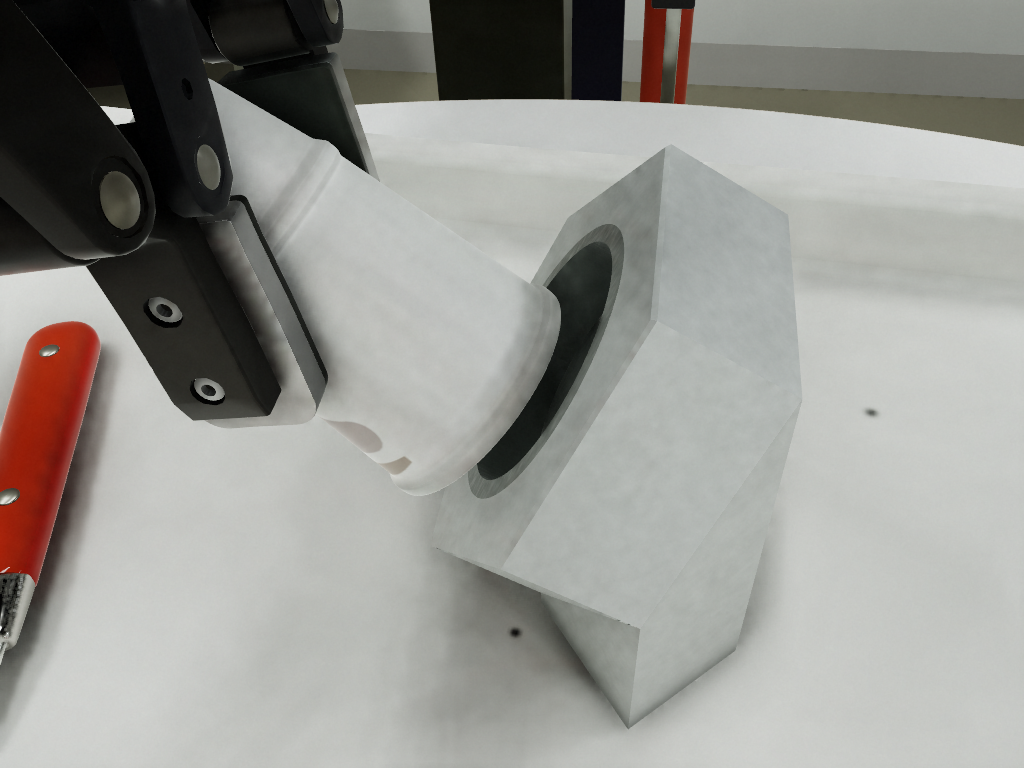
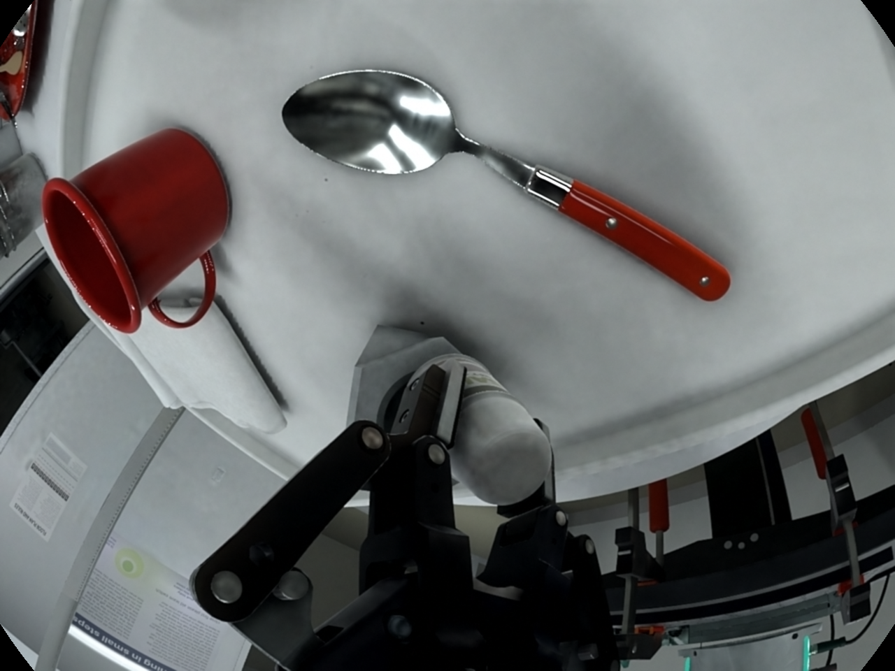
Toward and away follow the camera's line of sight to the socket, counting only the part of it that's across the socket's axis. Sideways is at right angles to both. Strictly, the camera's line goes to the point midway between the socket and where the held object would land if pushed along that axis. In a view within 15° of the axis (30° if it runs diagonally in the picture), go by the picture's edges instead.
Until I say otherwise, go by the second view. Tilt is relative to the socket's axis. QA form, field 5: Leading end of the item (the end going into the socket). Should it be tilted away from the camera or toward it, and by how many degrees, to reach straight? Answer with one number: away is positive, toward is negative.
-2°
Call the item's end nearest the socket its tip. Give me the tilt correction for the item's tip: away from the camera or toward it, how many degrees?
Toward the camera, 2°
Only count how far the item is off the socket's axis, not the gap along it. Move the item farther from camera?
No
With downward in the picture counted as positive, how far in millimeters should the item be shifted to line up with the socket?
+13.7 mm
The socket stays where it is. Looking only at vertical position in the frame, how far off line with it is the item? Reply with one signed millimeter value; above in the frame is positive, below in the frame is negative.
+13.7 mm
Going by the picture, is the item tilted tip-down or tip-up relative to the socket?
tip-up
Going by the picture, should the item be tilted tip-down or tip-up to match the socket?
tip-down
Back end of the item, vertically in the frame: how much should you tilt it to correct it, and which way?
13°, up
